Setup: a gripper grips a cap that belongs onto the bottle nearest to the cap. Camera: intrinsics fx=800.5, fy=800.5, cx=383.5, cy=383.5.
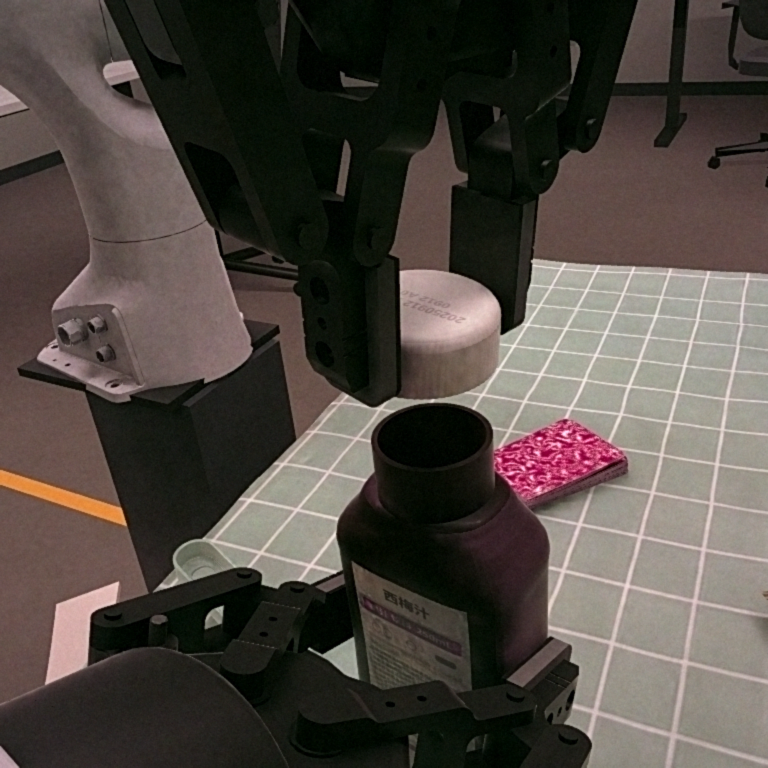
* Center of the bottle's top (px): (431,434)
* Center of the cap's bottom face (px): (420,355)
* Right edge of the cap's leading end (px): (498,354)
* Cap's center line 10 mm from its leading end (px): (420,323)
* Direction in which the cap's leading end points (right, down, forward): [0.02, 0.83, 0.56]
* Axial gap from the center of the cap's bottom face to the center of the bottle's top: 26 mm
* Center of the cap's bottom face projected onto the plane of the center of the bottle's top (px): (426,436)

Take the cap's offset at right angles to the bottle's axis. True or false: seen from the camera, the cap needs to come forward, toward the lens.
False

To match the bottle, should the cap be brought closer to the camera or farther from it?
Farther

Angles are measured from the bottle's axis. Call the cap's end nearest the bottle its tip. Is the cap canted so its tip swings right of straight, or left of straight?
Left

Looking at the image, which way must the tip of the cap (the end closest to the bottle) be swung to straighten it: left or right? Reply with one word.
right

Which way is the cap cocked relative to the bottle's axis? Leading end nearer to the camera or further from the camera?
Further

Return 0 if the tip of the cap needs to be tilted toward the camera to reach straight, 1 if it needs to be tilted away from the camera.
0
